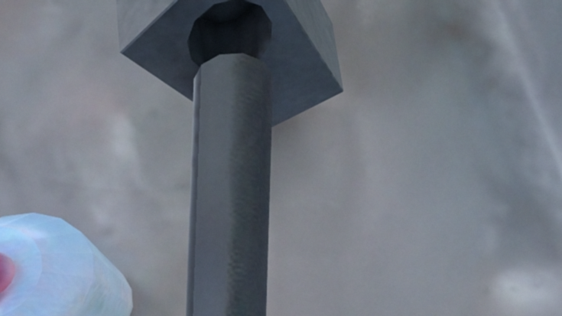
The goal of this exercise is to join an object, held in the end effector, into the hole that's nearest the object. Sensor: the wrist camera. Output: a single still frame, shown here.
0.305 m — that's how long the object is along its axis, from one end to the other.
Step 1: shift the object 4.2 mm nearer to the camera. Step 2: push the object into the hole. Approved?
No. Swing the object's tail end 8° to the right and 3° nearer to the camera, pivoting on its leading end. Then make that move, and push it straight in.
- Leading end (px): (233, 83)
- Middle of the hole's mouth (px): (229, 42)
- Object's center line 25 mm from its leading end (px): (232, 136)
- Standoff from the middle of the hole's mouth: 16.9 mm
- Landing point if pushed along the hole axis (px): (229, 50)
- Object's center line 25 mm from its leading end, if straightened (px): (239, 134)
